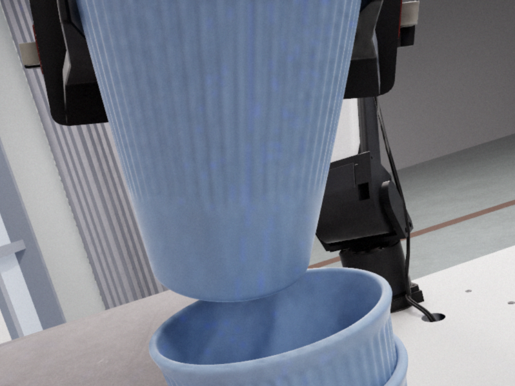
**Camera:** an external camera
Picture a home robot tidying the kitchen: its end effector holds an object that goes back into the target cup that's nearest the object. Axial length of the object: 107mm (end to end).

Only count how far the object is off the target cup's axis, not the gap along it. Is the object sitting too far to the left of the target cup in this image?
Yes

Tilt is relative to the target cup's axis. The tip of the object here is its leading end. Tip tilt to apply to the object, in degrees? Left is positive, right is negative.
-13°

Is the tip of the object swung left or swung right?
It's swung left.

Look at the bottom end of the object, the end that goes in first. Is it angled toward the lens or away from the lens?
away

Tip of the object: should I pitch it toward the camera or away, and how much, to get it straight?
Toward, 17°

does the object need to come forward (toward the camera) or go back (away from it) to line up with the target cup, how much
forward, 8.3 mm
